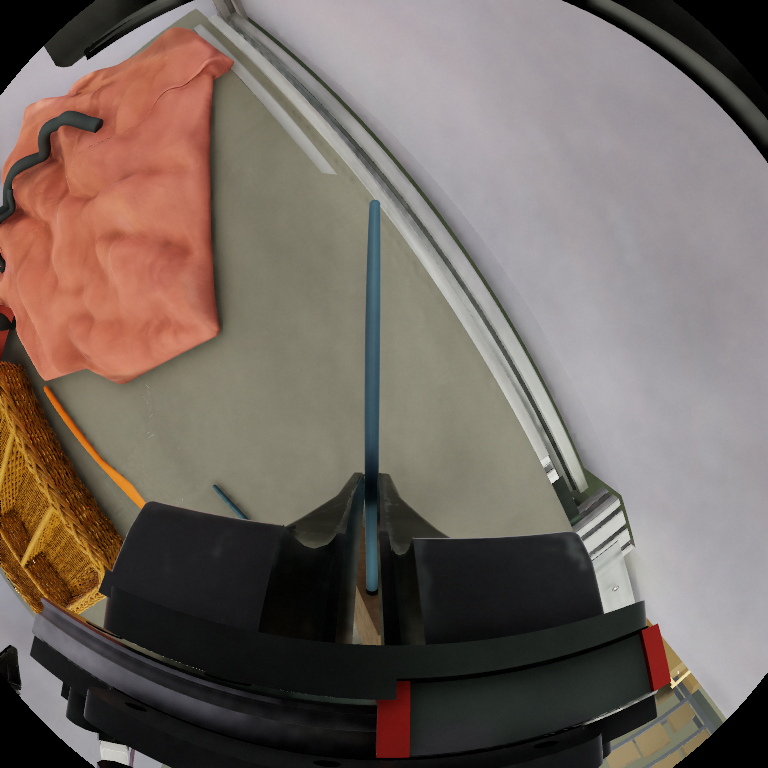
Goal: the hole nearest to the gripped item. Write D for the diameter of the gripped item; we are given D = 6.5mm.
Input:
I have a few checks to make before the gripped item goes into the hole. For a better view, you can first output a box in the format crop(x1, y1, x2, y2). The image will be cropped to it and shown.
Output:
crop(320, 540, 420, 640)
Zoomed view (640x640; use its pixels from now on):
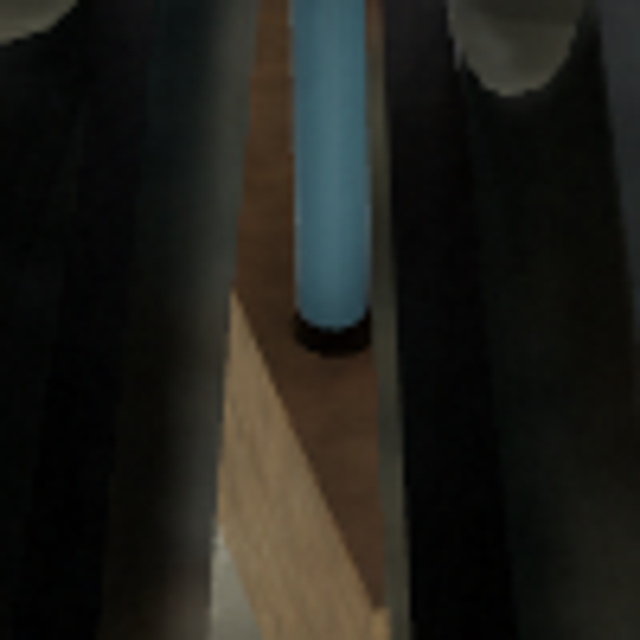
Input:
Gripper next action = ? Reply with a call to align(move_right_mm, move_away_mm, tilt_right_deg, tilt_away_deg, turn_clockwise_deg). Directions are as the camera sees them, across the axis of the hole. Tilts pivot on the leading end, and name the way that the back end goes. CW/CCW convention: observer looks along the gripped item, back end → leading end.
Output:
align(0.2, 0.0, 0, 11, 0)
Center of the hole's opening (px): (334,326)
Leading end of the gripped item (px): (332,306)
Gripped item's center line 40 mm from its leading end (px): (331,38)
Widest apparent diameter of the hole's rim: 90 px
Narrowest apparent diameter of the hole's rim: 59 px
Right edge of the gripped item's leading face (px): (368,306)
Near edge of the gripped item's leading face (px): (332,334)
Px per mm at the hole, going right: 10.7
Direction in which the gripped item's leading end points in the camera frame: [-0.02, 0.94, 0.35]
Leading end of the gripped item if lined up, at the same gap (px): (334,306)
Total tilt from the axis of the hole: 11 degrees
